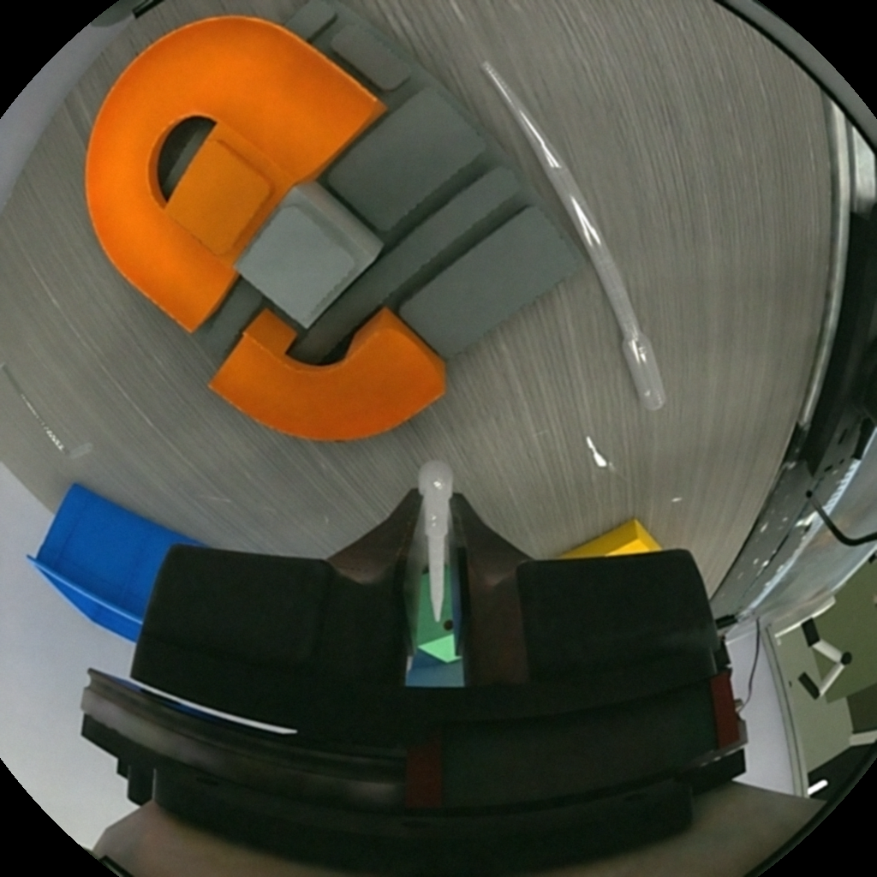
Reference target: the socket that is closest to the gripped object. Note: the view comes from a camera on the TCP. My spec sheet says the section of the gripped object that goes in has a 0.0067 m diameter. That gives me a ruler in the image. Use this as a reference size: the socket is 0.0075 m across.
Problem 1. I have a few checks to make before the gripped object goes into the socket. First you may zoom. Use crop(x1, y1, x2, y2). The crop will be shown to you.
crop(370, 580, 470, 680)
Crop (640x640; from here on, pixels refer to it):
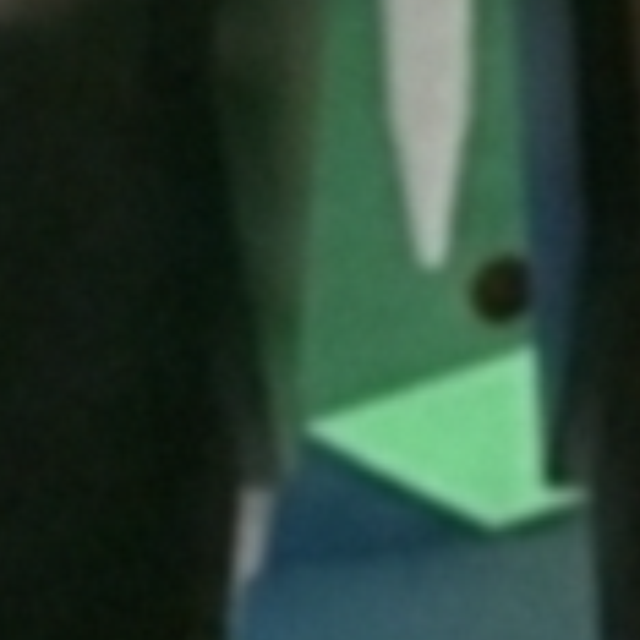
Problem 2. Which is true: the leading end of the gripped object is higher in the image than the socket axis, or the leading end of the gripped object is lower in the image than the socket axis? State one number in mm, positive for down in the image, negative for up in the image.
-4.3
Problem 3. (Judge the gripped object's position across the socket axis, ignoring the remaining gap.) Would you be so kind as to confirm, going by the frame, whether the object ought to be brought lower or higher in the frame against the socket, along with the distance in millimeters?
Lower, 4.3 mm
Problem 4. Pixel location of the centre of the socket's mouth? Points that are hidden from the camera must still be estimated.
(504, 289)
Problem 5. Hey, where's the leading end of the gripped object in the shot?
(430, 255)
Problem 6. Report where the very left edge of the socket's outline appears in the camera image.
(471, 294)
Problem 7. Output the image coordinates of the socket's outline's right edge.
(537, 284)
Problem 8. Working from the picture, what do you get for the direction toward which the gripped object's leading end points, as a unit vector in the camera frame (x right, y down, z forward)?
[0.00, 0.73, 0.68]
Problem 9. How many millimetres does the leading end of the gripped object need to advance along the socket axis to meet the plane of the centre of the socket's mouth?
2.4 mm
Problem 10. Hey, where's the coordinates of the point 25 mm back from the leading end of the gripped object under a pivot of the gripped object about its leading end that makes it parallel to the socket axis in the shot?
(325, 178)
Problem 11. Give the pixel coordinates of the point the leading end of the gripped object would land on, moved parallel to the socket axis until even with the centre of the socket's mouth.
(439, 261)
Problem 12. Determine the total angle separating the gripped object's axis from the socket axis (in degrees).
24
